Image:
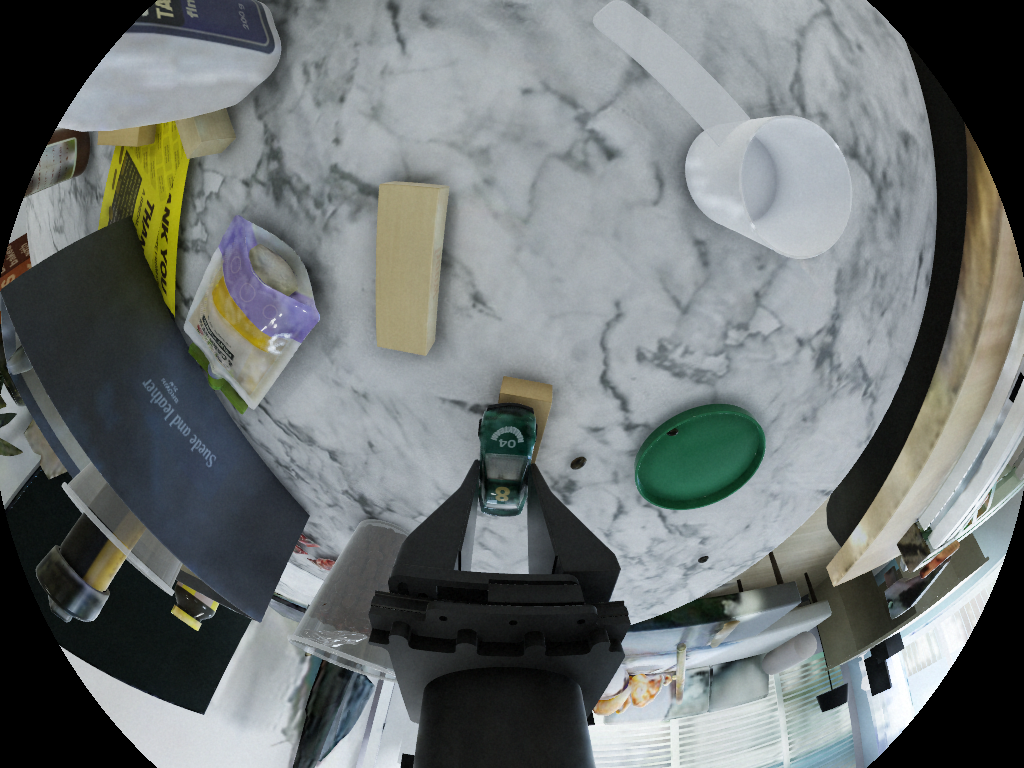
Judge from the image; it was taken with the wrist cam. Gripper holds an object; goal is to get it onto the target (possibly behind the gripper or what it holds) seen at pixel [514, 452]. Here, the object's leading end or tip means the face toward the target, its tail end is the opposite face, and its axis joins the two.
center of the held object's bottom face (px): x=505, y=451
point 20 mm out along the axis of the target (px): x=509, y=480
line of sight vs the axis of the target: 46°
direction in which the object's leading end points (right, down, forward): [-0.01, -0.54, 0.84]
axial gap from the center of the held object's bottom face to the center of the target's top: 3.6 mm
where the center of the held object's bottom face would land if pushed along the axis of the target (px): x=506, y=446
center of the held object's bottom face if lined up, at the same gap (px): x=513, y=457

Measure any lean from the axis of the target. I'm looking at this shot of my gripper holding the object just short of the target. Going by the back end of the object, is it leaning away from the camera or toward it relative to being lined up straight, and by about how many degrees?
Toward the camera, 3°

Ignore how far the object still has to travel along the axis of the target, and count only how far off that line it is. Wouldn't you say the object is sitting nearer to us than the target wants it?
Yes

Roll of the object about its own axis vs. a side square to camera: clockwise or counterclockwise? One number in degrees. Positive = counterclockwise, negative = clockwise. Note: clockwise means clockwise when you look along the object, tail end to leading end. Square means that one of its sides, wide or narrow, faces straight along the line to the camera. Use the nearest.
-3
